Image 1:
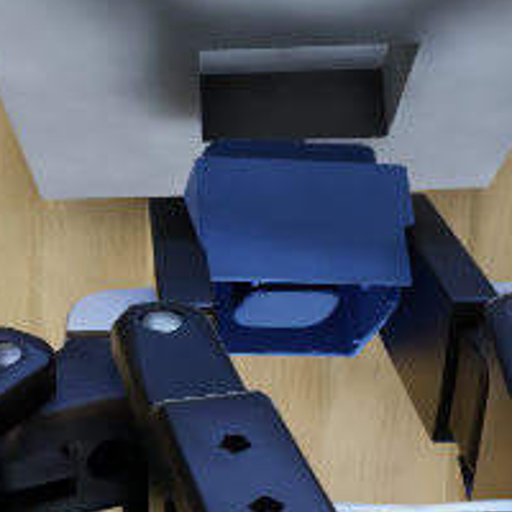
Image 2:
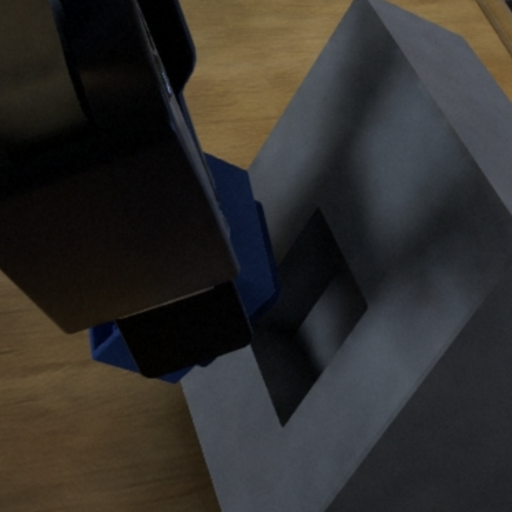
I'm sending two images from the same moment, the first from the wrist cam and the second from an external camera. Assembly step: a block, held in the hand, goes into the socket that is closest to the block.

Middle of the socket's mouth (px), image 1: x=300, y=97
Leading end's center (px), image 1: x=273, y=182
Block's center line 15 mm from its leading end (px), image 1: x=281, y=268
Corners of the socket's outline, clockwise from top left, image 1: x=198, y=50, x=420, y=42, x=387, y=137, x=201, y=143
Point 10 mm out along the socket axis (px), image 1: x=303, y=153
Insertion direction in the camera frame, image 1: [0.00, -0.95, 0.32]
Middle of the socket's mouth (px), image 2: x=300, y=315
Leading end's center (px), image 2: x=231, y=284
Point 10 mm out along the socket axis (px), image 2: x=259, y=303
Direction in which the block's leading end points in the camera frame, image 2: [0.70, 0.29, 0.65]
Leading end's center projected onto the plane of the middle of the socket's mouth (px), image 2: x=292, y=301
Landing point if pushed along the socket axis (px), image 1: x=270, y=100

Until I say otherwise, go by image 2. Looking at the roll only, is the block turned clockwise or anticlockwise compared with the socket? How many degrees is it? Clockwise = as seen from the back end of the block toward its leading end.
11° clockwise

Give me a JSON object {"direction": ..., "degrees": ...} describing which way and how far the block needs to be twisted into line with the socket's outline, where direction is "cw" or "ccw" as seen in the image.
{"direction": "ccw", "degrees": 11}

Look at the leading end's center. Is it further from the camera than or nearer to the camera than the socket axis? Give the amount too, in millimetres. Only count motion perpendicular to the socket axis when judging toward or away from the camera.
4.4 mm further

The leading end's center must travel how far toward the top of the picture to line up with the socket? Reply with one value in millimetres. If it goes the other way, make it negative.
-2.3

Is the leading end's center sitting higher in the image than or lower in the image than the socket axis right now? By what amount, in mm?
2.3 mm higher

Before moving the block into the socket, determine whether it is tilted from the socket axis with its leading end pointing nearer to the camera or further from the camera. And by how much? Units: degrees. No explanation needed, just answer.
5° further

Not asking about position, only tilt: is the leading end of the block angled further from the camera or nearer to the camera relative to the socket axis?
Further

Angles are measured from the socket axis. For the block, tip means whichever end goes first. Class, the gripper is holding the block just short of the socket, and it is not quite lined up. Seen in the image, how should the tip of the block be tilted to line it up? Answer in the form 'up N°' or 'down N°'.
up 4°

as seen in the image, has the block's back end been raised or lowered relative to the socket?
it's been raised.

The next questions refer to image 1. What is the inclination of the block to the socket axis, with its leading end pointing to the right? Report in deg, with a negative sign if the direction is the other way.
-2

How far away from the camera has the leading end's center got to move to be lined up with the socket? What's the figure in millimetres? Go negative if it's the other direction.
-0.1

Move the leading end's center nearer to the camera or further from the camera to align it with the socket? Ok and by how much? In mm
0.1 mm nearer
